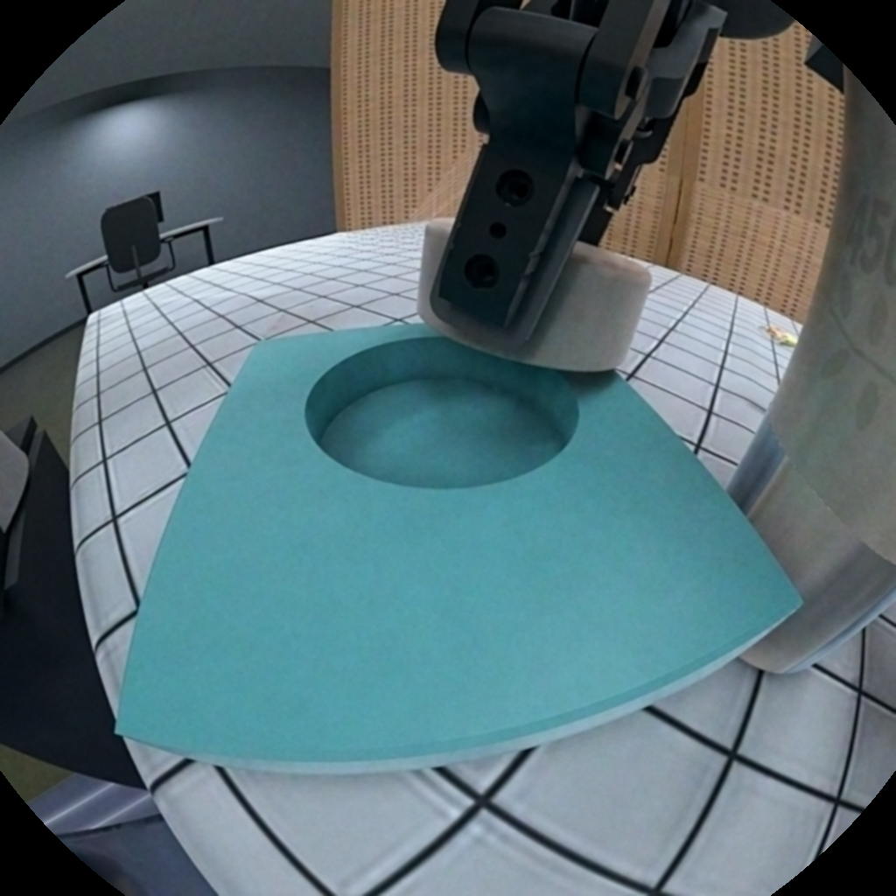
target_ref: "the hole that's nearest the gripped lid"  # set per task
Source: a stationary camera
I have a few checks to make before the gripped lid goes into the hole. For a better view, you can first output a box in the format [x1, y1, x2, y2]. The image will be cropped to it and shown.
[320, 80, 850, 610]
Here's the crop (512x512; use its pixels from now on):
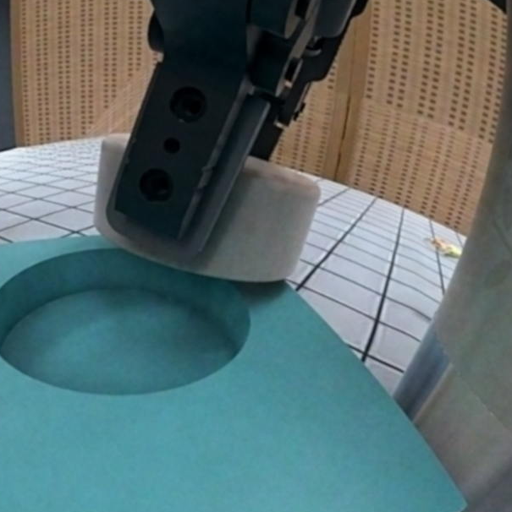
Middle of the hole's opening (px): [117, 299]
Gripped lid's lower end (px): [196, 234]
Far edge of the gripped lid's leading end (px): [191, 209]
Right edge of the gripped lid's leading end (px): [291, 257]
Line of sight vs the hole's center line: 59 degrees
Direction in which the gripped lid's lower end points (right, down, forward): [-0.13, 0.78, 0.61]
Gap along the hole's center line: 0.88 cm
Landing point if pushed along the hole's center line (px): [193, 259]

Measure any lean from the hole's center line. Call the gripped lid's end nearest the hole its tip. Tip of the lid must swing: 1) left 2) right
2

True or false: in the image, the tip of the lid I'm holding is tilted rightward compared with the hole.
False

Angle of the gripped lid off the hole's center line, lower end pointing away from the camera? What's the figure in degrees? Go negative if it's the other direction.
-3

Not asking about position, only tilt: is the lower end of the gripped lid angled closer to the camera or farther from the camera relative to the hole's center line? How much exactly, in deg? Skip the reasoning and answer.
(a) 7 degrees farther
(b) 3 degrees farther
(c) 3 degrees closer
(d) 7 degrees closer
c

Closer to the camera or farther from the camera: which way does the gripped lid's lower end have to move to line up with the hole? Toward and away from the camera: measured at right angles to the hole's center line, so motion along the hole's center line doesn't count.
Closer

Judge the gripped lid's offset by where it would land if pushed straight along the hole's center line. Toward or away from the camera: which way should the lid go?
Toward the camera
